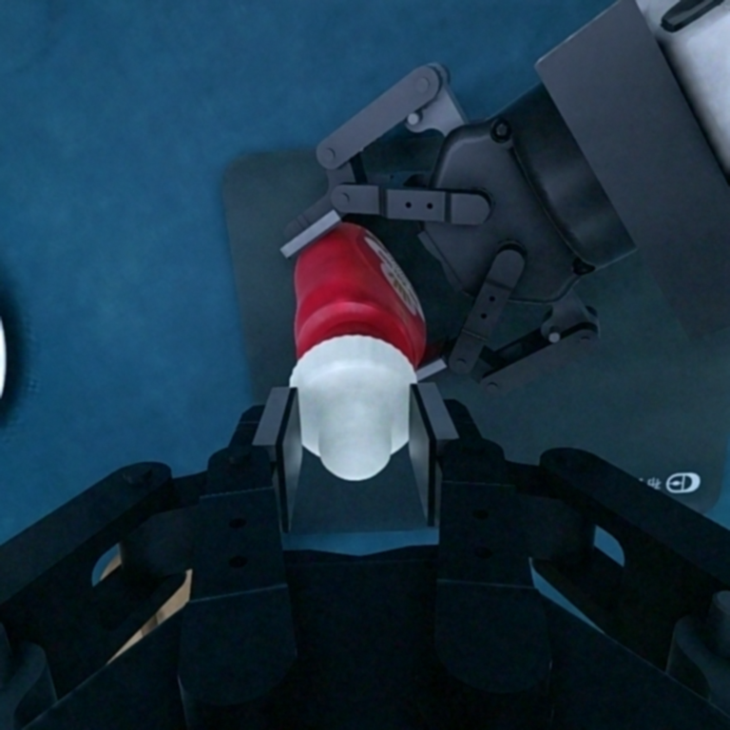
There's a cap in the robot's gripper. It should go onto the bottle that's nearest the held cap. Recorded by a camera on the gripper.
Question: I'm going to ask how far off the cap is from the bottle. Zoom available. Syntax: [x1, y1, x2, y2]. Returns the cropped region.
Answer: [270, 280, 480, 490]
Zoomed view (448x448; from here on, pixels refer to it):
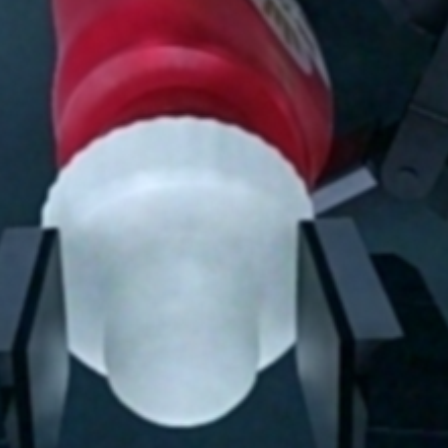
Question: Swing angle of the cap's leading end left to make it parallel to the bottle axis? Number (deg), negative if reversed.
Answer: -5
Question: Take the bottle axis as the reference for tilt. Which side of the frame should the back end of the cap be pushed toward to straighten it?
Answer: Left
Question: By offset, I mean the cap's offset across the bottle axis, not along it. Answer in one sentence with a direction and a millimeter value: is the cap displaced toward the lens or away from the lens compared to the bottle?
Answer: It is displaced 2.7 mm toward the lens.
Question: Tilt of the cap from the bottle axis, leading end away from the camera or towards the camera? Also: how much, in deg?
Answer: Towards, 14 degrees
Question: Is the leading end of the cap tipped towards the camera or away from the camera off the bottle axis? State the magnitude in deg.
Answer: Towards, 14 degrees
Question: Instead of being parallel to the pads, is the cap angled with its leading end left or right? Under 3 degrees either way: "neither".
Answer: neither
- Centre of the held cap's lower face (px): (178, 232)
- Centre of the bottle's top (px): (177, 195)
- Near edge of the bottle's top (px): (188, 105)
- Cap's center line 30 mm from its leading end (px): (182, 377)
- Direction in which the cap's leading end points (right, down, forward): [-0.03, -0.55, 0.83]
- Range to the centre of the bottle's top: 19.5 cm
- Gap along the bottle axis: 22.2 mm
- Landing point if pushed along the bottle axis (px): (185, 180)
